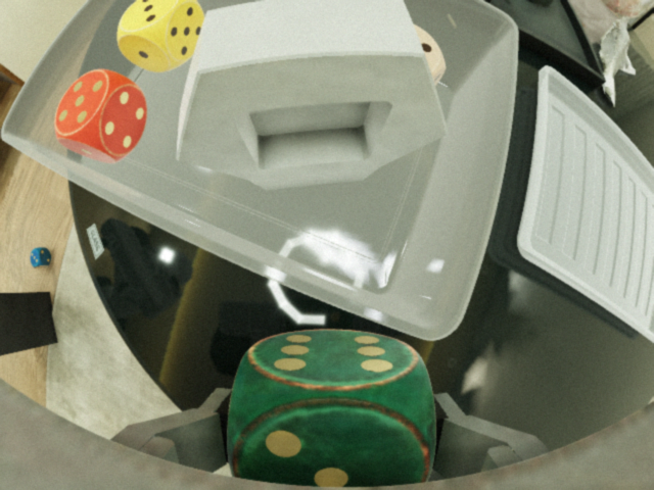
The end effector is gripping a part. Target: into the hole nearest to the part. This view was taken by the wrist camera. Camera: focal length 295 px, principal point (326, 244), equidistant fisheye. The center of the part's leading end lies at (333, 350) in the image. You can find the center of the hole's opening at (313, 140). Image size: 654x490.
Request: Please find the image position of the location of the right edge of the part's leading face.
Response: (418, 348)
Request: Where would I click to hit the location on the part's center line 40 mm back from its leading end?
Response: (329, 459)
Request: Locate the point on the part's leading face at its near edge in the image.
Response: (335, 391)
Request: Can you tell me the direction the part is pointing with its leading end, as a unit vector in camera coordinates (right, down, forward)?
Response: [0.02, -1.00, 0.01]
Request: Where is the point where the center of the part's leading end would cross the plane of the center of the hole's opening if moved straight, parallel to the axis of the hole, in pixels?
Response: (306, 106)
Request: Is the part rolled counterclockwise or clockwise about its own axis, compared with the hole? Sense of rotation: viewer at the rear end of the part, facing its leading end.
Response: counterclockwise
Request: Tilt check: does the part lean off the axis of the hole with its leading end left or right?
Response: right
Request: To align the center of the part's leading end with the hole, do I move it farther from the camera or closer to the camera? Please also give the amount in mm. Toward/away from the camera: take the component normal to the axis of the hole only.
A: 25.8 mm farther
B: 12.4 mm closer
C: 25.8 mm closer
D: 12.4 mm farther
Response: A
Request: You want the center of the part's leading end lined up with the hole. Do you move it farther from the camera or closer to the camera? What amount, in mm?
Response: farther, 25.8 mm
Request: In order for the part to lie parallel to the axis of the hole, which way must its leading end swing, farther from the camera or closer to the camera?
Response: farther
